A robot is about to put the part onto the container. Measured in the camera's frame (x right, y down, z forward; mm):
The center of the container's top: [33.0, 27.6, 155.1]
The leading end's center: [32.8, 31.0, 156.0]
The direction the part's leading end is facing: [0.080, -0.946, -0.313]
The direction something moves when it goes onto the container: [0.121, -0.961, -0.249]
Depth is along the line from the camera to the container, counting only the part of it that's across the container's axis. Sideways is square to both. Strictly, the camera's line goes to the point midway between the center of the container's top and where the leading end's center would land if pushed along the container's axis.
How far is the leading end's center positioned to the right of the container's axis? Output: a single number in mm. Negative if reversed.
0
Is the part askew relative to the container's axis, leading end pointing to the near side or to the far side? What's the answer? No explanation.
near side
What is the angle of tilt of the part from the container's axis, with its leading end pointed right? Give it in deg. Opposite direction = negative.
-1
